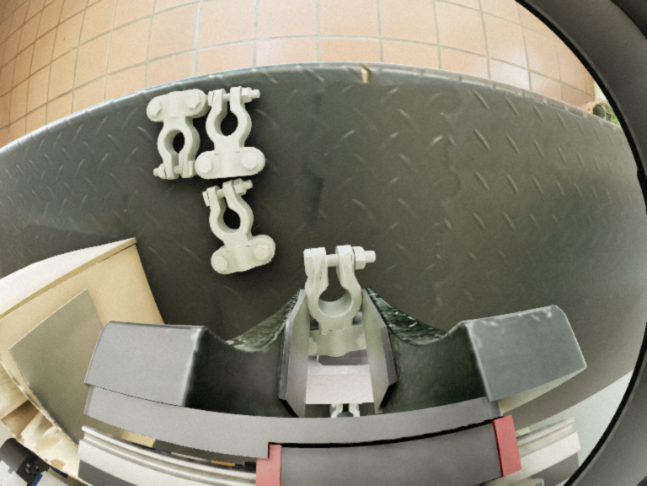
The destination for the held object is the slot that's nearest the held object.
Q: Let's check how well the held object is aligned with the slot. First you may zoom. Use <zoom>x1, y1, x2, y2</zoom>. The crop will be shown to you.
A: <zoom>250, 230, 450, 430</zoom>
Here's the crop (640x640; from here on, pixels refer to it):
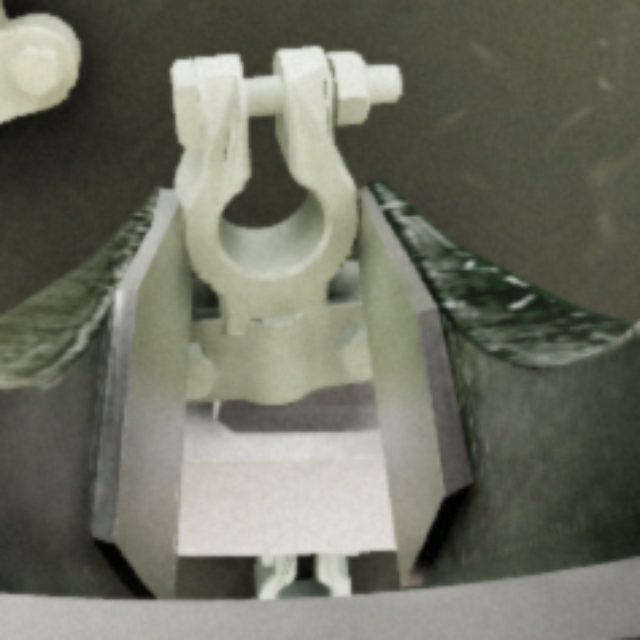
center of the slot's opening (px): (345, 391)
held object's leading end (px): (273, 375)
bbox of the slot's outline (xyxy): [214, 349, 481, 433]
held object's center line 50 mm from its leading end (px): (263, 128)
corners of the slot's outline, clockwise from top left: (214, 355), (462, 349), (481, 423), (214, 433)
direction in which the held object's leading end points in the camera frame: [0.05, 0.94, 0.34]
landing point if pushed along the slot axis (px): (272, 391)
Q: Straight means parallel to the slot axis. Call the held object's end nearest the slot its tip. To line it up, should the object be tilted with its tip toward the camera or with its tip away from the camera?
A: Tilt it 10° with its tip away from the camera.
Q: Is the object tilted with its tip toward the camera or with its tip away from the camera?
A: It's tilted 10° with its tip toward the camera.
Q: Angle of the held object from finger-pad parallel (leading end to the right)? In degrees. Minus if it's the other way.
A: 0
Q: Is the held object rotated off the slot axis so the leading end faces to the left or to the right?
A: right
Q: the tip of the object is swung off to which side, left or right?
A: right
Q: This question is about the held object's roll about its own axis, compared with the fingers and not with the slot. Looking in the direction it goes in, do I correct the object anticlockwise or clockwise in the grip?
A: clockwise
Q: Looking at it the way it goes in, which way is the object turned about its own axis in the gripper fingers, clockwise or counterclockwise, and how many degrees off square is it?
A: 7° counterclockwise
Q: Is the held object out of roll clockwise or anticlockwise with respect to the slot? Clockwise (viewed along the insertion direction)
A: anticlockwise
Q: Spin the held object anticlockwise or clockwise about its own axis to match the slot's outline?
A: clockwise
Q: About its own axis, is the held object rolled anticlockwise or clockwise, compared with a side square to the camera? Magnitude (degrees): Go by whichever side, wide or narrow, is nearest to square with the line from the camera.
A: anticlockwise, 7°
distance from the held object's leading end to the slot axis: 13.7 mm
